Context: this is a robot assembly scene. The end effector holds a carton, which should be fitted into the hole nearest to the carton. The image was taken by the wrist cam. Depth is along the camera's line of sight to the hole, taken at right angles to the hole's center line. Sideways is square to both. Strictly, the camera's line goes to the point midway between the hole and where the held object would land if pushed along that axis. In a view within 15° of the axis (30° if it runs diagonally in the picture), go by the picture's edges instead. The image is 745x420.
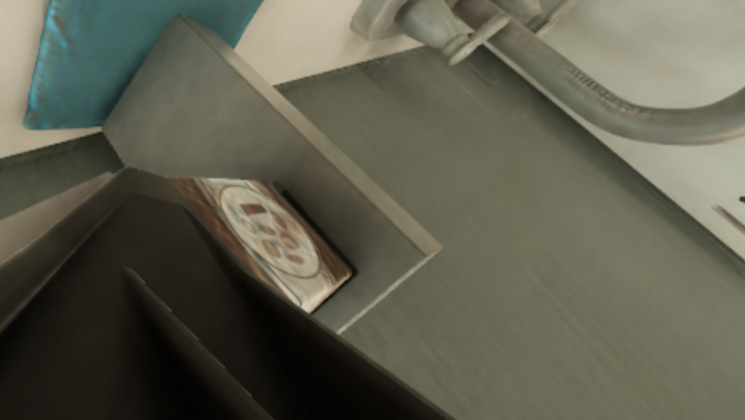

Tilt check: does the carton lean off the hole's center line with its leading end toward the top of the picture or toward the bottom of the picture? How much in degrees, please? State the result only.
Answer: up, 1°
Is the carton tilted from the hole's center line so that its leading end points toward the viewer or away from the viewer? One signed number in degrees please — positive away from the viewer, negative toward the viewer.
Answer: 5
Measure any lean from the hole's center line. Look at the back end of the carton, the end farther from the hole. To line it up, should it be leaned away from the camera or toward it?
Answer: Away
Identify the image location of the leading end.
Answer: (267, 262)
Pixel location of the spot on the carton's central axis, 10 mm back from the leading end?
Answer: (253, 267)
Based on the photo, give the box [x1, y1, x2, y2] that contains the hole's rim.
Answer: [210, 178, 360, 346]
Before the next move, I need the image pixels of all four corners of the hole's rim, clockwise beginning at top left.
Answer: (275, 178), (360, 272), (276, 346), (210, 252)
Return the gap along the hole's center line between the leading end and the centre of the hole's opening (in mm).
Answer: 6.5 mm
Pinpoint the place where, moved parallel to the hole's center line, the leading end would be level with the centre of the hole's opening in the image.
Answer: (276, 260)
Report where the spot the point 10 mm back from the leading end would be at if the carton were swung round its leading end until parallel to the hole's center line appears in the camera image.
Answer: (250, 267)
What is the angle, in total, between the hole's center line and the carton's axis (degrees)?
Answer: 5°
